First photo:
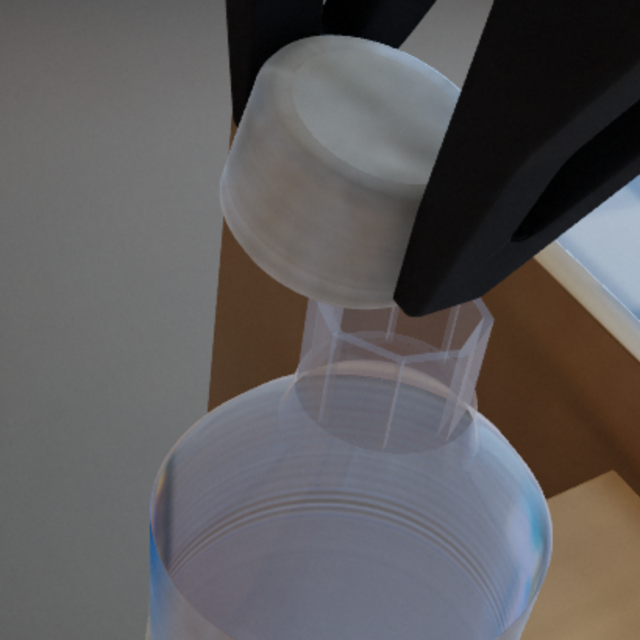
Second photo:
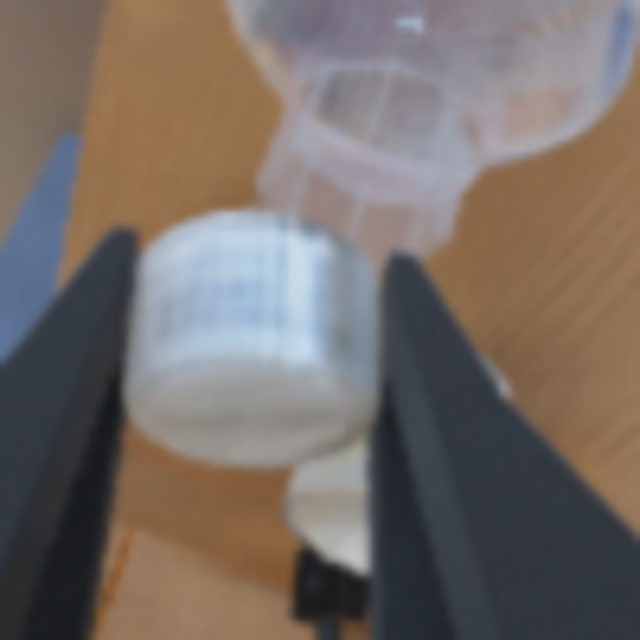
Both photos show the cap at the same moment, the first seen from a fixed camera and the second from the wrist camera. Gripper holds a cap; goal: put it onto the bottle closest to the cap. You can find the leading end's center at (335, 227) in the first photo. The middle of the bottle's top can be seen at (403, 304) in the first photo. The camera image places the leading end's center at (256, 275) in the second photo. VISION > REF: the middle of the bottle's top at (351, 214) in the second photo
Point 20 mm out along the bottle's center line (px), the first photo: (431, 174)
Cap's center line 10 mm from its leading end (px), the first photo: (360, 172)
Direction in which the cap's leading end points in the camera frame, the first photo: [-0.46, 0.57, 0.68]
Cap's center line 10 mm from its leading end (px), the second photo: (254, 347)
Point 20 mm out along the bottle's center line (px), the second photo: (306, 350)
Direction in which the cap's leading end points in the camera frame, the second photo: [-0.01, -0.82, 0.57]
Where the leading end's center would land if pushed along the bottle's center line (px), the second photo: (276, 221)
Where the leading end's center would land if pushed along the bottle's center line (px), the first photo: (327, 281)

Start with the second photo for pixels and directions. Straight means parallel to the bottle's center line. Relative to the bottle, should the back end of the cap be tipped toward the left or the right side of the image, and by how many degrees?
Toward the left side, 15 degrees

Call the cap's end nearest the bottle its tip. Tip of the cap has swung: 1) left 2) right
1

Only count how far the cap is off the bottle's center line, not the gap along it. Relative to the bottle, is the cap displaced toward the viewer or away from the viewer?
Away from the viewer

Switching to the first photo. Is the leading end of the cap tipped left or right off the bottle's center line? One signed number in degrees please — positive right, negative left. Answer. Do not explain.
-11

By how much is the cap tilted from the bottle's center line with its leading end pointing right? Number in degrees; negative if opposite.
-11
